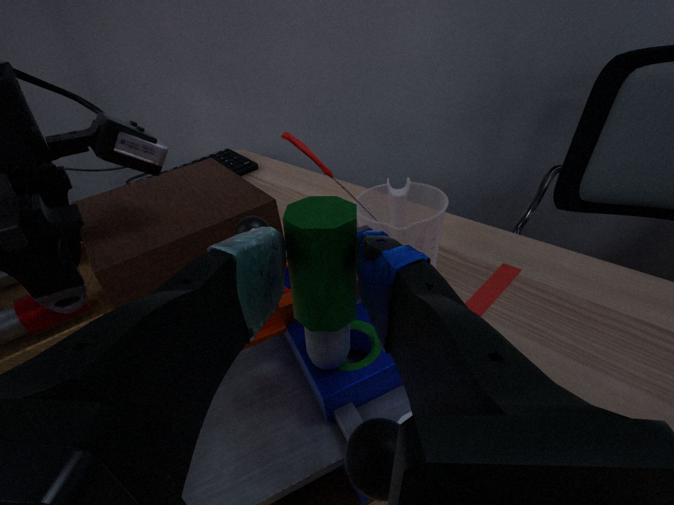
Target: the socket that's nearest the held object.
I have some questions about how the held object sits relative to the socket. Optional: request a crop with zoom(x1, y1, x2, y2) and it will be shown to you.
zoom(200, 210, 430, 440)
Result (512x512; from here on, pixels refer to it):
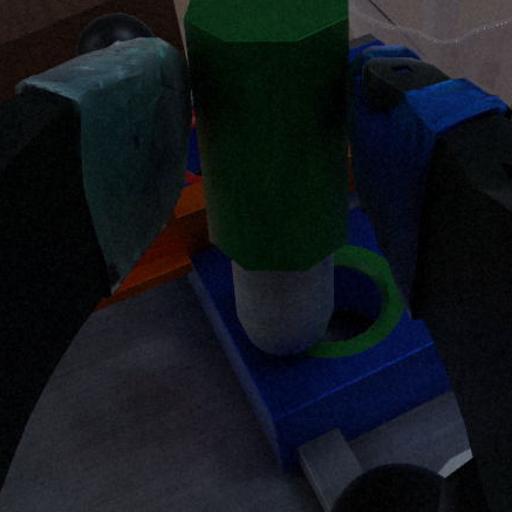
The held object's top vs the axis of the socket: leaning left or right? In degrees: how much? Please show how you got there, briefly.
Bottom at [286, 324]
50 mm back along its center line: [272, 85]
If it were straight, that would be at [244, 95]
The difference has a component of 29.6 px right
At about 6.93 px/mm, that's 29.6 / 6.93 = 4.3 mm
Its top leans asin(4.3 / 50) = 5° that way, so its bottom points left
So: right, 5 deg
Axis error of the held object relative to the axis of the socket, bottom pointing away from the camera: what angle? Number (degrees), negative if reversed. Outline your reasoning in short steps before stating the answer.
Bottom at [286, 324]
50 mm back along its center line: [272, 85]
If it were straight, that would be at [244, 95]
The difference has a component of 7.0 px farther from the camera
At about 3.89 px/mm, that's 7.0 / 3.89 = 1.8 mm
Its top leans asin(1.8 / 50) = 2° that way, so its bottom points closer to the camera
So: -2
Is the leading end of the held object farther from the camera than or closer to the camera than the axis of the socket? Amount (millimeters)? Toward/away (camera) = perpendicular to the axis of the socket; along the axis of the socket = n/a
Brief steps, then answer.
Bottom at [286, 324], socket at [332, 297]
Gap along the axis ≈ 2.0 mm
Pushed straight in, it lands at [287, 331]
Its miss has a component of 26.7 px closer to the camera
Scale that way ≈ 4.31 px/mm
Offset = 26.7 / 4.31 = 6.2 mm
So: closer, 6.2 mm
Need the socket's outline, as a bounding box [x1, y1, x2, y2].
[279, 258, 385, 340]
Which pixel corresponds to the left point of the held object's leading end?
[244, 328]
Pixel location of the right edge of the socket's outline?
[385, 288]
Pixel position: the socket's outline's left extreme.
[279, 305]
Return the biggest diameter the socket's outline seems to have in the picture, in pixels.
106 px
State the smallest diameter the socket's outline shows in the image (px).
82 px
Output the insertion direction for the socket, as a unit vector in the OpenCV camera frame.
[0.11, 0.81, 0.57]
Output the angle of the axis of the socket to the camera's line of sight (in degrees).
41 deg
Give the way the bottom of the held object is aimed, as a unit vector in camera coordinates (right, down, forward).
[0.03, 0.84, 0.54]
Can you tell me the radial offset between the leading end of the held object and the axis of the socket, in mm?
11.0 mm
